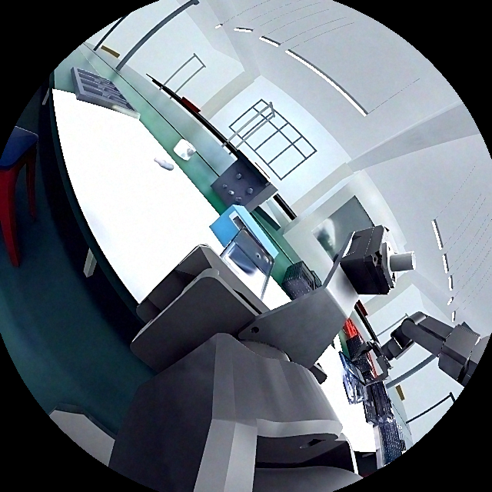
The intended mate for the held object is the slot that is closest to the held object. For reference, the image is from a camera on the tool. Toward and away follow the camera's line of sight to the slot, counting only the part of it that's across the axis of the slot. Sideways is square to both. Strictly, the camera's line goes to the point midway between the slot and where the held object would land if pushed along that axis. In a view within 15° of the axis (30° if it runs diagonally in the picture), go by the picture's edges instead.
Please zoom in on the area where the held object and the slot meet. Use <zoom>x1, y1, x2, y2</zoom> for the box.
<zoom>220, 210, 320, 310</zoom>
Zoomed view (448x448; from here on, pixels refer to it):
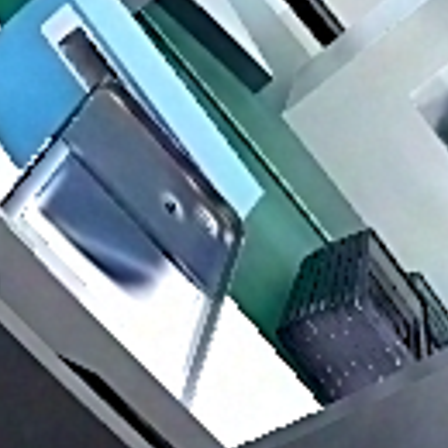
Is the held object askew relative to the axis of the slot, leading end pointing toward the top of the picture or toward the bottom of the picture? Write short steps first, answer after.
Leading end at [175, 153]
50 mm back along its center line: [138, 225]
If it were straight, that would be at [133, 178]
The difference has a component of 46.1 px toward the bottom of the picture
At about 3.25 px/mm, that's 46.1 / 3.25 = 14.2 mm
Its rear end leans asin(14.2 / 50) = 16° that way, so its leading end points toward the top of the picture
=> Up
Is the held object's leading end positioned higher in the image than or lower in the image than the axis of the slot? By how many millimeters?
Lower, 18.5 mm
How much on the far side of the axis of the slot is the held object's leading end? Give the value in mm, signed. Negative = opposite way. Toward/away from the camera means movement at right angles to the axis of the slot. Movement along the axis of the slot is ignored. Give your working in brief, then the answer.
Leading end at [175, 153], slot at [131, 119]
Gap along the axis ≈ 11.0 mm
Pushed straight in, it lands at [182, 149]
Its miss has a component of 34.6 px nearer to the camera
Scale that way ≈ 2.52 px/mm
Offset = 34.6 / 2.52 = 13.7 mm
=> -13.7
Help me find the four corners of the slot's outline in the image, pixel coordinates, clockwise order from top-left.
[56, 44], [79, 23], [208, 197], [183, 216]
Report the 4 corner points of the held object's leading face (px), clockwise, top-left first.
[105, 89], [118, 78], [242, 216], [228, 225]
